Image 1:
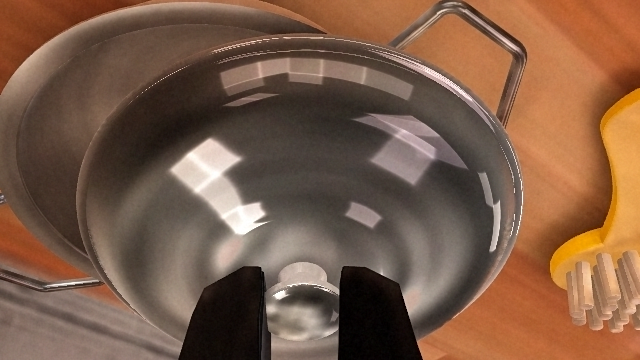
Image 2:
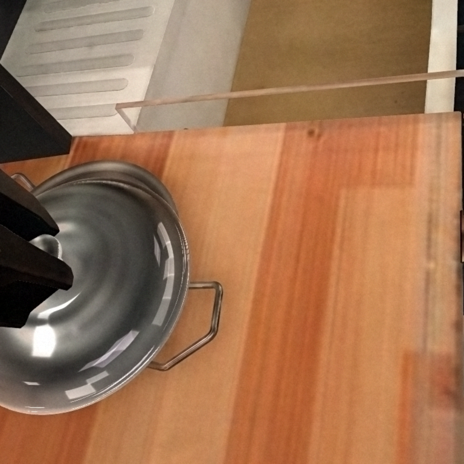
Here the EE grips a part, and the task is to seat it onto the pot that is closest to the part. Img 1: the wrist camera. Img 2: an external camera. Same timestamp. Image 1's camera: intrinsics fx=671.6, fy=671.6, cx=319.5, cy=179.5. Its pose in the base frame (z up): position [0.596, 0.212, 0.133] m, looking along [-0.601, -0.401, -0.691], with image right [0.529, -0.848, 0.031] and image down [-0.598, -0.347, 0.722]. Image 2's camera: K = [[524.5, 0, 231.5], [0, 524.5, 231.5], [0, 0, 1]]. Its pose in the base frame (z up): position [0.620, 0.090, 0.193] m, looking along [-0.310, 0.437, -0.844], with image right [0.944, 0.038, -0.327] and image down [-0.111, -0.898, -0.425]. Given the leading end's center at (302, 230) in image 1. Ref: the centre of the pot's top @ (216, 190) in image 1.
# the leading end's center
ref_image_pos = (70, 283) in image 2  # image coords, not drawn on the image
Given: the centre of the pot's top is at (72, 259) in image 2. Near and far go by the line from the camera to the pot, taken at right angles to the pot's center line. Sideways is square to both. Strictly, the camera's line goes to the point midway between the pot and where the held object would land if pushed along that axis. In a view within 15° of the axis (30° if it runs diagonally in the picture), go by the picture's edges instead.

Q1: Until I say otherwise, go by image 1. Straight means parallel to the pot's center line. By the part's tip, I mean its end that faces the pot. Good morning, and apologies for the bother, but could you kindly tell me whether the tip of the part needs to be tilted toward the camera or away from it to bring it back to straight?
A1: Toward

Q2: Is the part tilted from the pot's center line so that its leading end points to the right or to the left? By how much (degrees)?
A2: 0 deg

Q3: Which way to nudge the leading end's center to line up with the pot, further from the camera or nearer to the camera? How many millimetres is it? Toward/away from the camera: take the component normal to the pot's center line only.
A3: further, 2.6 mm

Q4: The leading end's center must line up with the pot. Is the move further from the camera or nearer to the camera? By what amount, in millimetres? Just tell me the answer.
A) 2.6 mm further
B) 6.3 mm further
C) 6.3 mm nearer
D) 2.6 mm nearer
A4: A

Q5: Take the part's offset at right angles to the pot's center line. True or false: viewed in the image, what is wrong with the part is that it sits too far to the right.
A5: True

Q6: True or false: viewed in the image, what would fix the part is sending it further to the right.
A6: False
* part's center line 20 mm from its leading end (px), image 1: (304, 304)
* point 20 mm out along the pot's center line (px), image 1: (208, 262)
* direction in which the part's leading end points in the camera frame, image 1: [-0.04, -0.64, 0.77]
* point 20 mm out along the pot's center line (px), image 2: (41, 238)
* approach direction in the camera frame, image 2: [0.33, 0.42, 0.84]
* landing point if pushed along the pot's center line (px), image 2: (89, 294)
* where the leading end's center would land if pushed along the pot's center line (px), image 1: (302, 186)

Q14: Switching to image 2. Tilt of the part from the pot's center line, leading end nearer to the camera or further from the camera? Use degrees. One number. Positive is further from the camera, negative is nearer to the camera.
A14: +3

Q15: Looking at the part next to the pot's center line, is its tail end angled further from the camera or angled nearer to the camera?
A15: nearer
